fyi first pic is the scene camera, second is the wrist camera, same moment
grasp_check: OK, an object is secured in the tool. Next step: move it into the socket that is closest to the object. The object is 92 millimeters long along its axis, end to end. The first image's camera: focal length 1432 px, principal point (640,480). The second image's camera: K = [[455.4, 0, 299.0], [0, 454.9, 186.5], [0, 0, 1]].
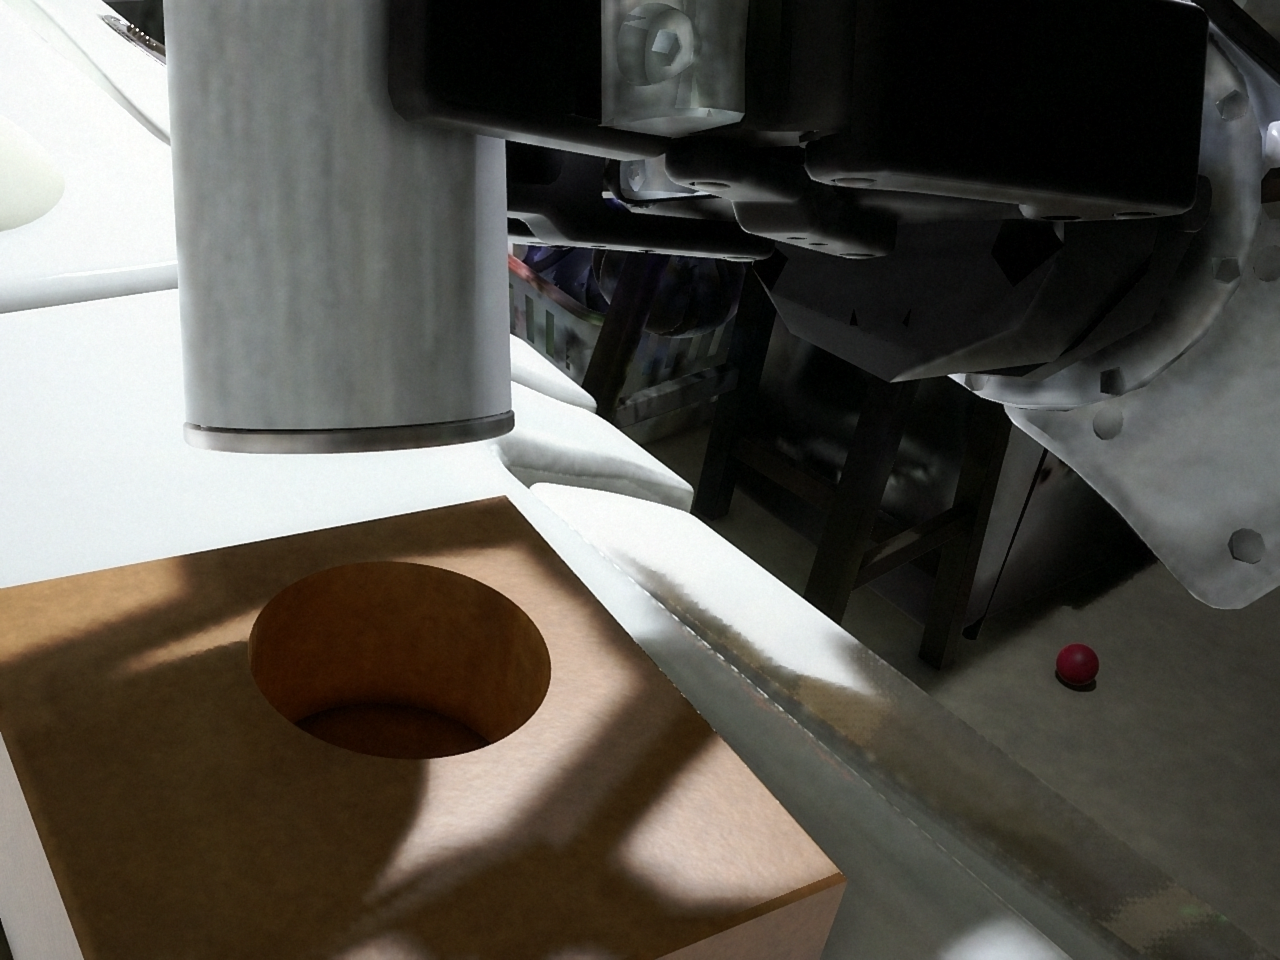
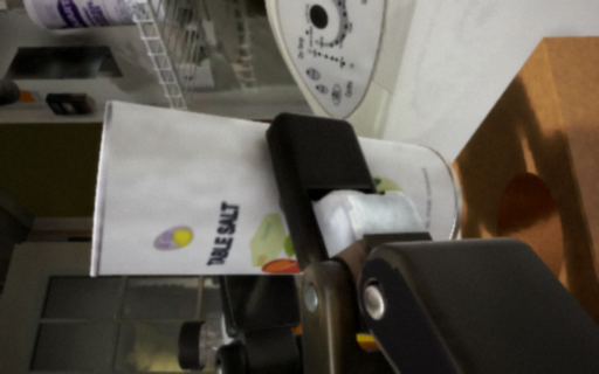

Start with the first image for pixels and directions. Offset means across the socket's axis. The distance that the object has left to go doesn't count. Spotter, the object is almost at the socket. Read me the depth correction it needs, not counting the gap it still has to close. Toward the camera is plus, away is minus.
-1 mm

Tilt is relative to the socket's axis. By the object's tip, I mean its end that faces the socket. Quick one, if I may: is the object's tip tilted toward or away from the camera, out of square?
Toward

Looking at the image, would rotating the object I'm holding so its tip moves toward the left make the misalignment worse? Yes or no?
No

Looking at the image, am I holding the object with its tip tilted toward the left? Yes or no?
No

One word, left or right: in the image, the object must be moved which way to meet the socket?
right
